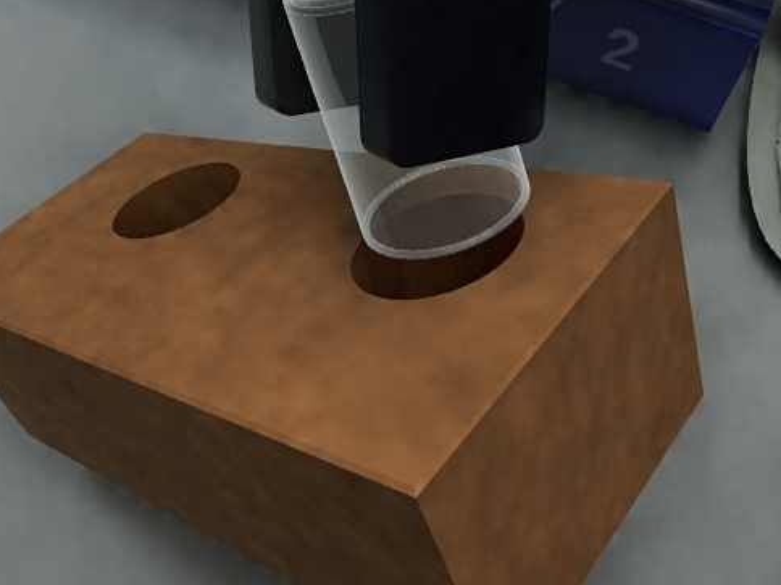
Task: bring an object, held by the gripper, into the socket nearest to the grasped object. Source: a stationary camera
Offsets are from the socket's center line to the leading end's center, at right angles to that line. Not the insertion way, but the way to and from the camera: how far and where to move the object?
4.6 mm closer to the camera

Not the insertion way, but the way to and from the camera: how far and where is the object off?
4.6 mm too far from the camera

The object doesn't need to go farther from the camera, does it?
No, it doesn't.

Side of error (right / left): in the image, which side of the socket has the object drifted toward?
Right

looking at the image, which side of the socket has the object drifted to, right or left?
right

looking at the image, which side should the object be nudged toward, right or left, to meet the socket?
left
